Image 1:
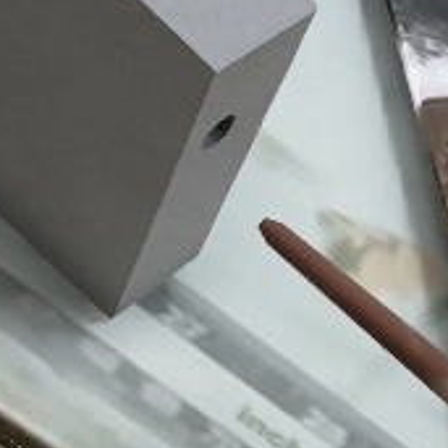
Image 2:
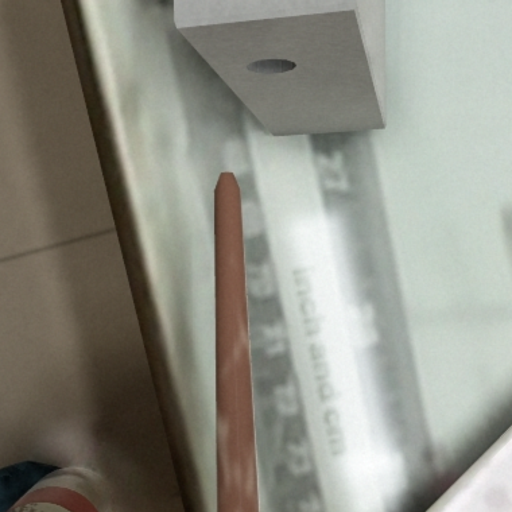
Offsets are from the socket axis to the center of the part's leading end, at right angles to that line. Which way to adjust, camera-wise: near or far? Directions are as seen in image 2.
Near.
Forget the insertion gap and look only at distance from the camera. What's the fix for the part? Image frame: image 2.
Move it toward the camera.
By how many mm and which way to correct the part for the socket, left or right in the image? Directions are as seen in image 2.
5.5 mm right
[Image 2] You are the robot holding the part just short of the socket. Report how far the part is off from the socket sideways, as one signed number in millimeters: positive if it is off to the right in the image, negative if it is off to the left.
-5.5 mm
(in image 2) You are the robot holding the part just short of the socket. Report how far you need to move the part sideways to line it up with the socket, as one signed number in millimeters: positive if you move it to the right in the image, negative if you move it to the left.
+5.5 mm
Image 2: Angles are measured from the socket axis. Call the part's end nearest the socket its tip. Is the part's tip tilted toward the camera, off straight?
No.
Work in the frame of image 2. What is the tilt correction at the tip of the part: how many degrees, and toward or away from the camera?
4° toward the camera
